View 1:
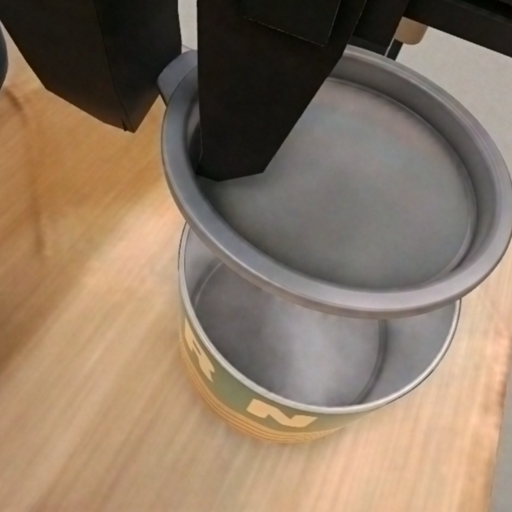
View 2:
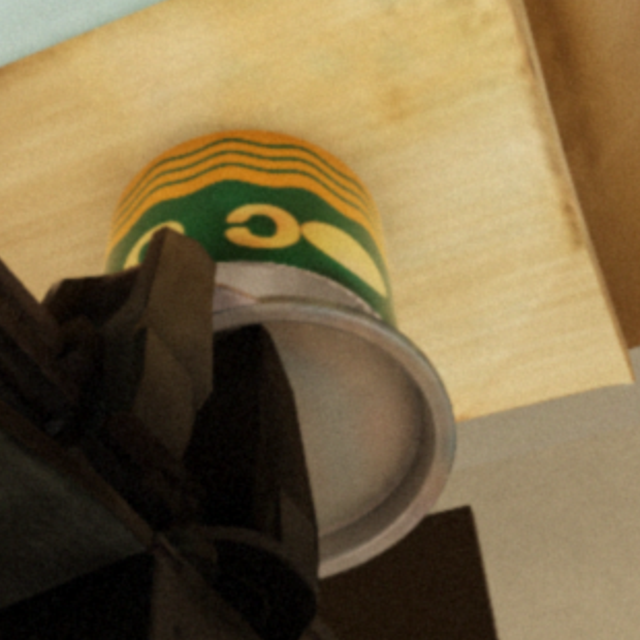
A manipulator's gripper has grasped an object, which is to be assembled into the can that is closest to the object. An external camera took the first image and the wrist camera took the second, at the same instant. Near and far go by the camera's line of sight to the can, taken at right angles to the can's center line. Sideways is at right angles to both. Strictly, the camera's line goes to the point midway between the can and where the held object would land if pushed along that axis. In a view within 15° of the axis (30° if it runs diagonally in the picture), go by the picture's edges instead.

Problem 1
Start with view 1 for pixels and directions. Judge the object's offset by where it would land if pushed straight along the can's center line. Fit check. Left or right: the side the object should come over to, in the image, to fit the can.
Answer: Right
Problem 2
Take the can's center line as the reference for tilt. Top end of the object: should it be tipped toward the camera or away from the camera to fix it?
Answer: toward
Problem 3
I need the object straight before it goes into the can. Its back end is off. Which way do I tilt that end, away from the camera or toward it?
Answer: Toward the camera.
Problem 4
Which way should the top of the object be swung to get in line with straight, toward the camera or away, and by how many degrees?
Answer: Toward the camera, 6°
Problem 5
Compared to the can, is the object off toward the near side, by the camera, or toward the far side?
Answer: Toward the far side, 6.6 mm.
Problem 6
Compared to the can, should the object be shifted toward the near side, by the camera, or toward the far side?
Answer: Toward the near side, 6.6 mm.
